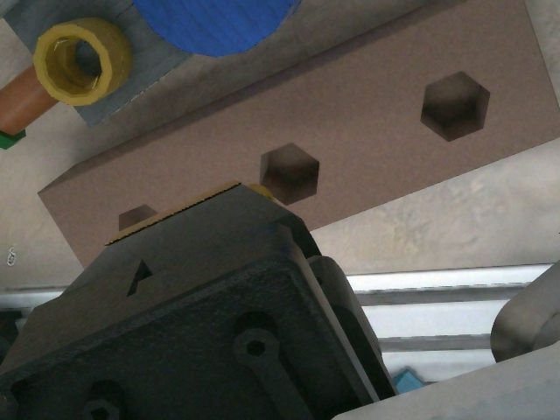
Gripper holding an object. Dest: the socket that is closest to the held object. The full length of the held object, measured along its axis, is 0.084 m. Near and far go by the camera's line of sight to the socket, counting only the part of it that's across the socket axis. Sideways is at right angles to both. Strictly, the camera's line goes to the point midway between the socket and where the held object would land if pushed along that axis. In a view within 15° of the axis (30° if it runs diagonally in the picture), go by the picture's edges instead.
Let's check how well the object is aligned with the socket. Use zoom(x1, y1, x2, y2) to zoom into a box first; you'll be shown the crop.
zoom(220, 70, 400, 250)
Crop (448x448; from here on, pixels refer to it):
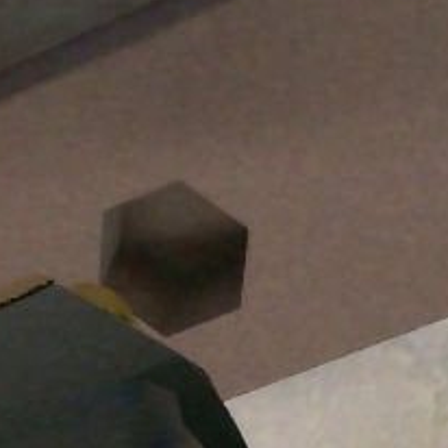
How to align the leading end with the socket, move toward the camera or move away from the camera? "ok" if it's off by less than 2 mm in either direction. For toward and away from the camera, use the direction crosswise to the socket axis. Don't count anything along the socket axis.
away
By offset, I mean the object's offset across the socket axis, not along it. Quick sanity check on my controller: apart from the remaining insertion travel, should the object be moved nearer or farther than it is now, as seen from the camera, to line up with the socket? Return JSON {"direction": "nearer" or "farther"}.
{"direction": "farther"}
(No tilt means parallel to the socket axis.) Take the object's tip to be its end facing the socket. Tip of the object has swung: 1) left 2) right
1
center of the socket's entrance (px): (172, 260)
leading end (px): (85, 324)
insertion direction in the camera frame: [0.13, -0.38, 0.92]
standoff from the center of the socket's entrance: 46.5 mm
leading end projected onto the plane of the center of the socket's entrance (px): (130, 226)
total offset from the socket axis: 9.4 mm
